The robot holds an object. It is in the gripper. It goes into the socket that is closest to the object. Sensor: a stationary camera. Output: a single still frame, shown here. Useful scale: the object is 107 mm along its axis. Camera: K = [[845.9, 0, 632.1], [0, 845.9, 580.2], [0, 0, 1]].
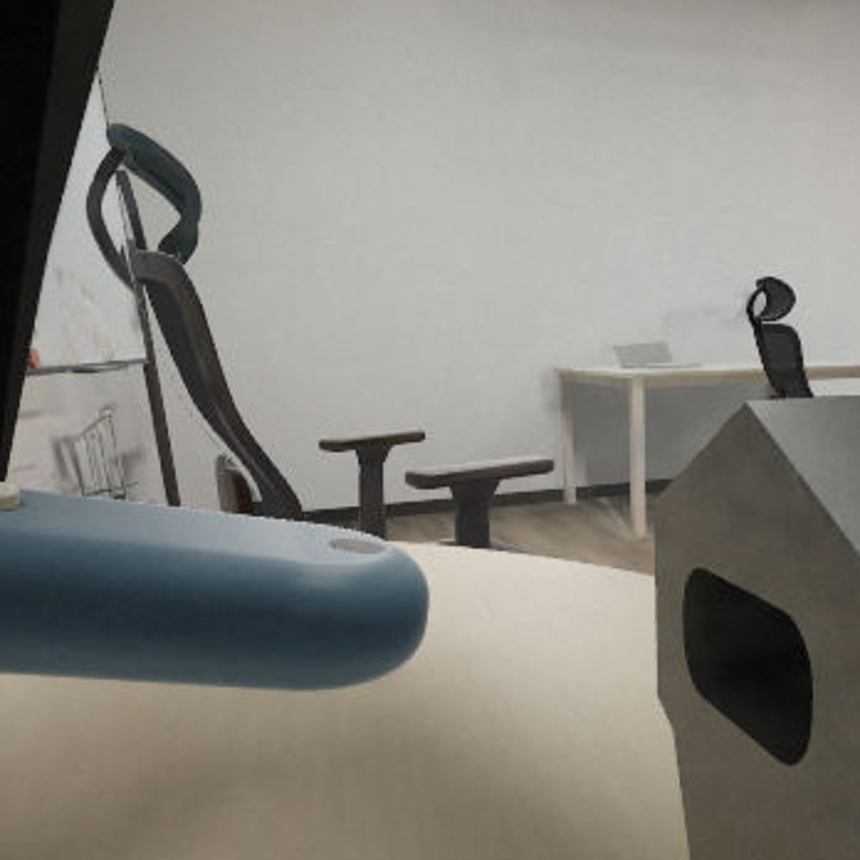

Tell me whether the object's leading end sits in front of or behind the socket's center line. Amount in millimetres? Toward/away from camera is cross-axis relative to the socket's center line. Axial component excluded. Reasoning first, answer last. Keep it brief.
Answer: Leading end at [428, 612], socket at [738, 658]
Gap along the axis ≈ 39.5 mm
Pushed straight in, it lands at [718, 574]
Its miss has a component of 7.4 px away from the viewer
Scale that way ≈ 3.26 px/mm
Offset = 7.4 / 3.26 = 2.3 mm
Answer: behind, 2.3 mm
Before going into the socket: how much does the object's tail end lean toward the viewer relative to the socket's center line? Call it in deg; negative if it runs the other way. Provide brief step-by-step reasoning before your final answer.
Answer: If it were straight, the object would be seen about 84° from end-on
It's seen about 86° from end-on
Its tail end leans 86 - 84 = 2° away from the viewer, so its leading end points toward the viewer
Answer: -2
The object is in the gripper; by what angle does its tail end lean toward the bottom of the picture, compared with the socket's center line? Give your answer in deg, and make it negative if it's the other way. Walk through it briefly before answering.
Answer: Leading end at [428, 612]
30 mm back along its center line: [153, 586]
If it were straight, that would be at [151, 648]
The difference has a component of 62.2 px toward the top of the picture
At about 9.0 px/mm, that's 62.2 / 9.0 = 6.9 mm
Its tail end leans asin(6.9 / 30) = 13° that way, so its leading end points toward the bottom of the picture
Answer: -13
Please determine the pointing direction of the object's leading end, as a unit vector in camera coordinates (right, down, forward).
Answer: [0.95, 0.11, 0.30]
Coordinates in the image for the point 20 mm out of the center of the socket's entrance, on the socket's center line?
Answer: [598, 682]
